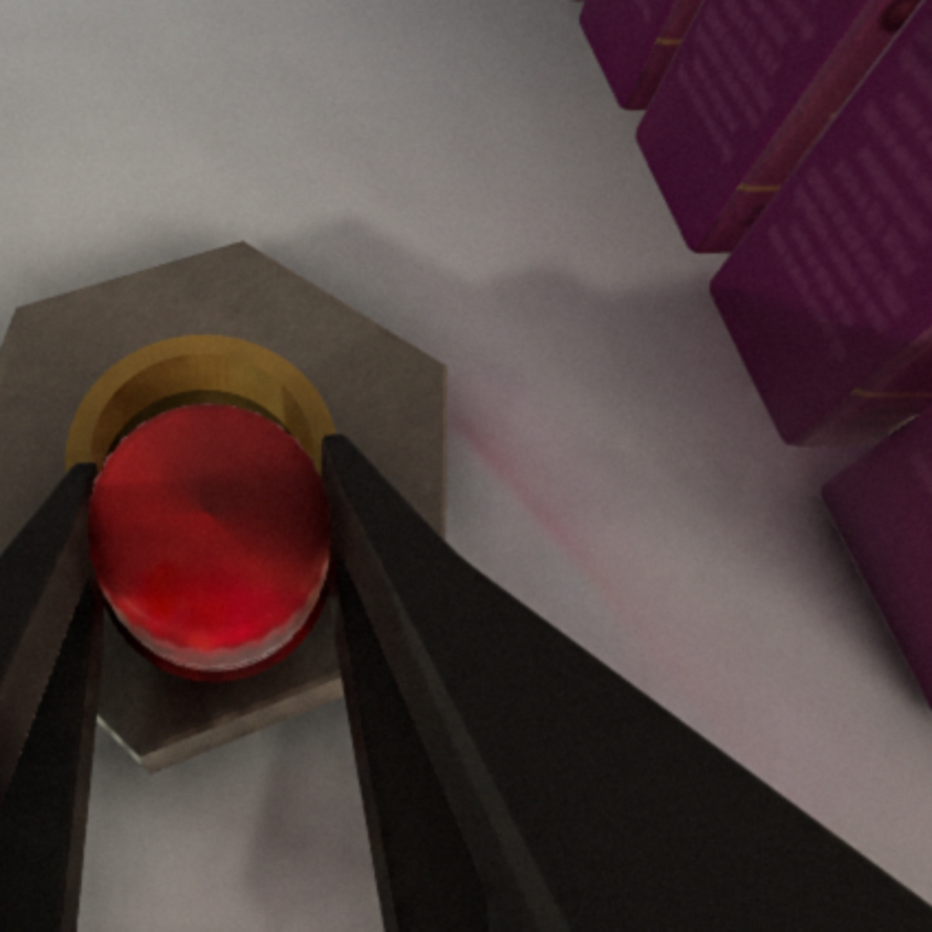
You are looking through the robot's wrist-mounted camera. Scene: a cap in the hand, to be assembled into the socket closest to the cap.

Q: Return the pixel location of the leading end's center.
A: [213, 554]

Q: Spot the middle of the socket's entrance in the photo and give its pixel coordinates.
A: [201, 447]

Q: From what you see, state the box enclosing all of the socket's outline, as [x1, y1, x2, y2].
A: [90, 353, 312, 557]

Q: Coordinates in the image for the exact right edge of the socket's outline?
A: [312, 441]

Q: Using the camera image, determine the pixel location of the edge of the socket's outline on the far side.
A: [196, 353]

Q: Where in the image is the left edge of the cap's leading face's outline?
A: [97, 562]

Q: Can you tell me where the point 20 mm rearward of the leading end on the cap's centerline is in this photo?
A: [209, 518]

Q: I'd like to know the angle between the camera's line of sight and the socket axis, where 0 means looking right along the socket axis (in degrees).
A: 26°

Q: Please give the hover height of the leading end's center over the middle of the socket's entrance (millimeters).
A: 7.1 mm

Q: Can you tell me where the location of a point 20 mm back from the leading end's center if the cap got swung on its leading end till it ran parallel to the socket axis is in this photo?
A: [211, 497]

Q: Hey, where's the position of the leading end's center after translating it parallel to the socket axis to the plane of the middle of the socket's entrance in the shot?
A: [214, 571]

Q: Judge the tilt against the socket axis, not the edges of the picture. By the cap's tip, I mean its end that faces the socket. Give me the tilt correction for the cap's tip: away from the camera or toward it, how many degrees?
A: Toward the camera, 7°

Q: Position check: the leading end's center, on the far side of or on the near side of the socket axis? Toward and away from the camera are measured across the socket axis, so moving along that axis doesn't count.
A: near side

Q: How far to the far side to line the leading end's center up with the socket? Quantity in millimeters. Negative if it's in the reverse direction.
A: 20.1

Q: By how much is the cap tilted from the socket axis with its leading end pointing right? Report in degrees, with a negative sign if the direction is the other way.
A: 1

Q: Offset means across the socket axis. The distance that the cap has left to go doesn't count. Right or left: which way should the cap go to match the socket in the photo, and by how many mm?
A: Left, 1.0 mm

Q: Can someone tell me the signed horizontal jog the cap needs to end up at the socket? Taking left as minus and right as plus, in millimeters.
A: -1.0 mm
